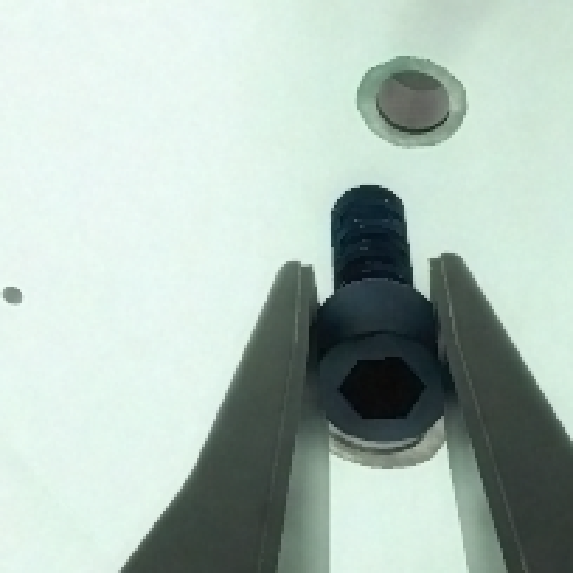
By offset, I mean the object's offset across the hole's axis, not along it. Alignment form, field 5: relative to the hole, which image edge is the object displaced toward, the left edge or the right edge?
Left edge
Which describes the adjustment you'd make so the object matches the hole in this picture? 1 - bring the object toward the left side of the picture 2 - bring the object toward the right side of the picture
2
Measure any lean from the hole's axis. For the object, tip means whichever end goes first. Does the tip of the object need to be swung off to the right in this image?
Yes.
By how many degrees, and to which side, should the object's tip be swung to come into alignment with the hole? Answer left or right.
9 degrees, right
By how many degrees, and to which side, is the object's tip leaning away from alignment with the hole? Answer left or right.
9 degrees, left
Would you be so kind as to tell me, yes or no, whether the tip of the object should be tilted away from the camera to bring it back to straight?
No
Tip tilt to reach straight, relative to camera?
5° toward the camera.
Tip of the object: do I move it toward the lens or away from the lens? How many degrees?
Toward the lens, 5°
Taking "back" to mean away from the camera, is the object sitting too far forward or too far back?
too far back
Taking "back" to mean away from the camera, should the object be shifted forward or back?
forward
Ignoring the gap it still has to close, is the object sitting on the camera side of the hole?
No
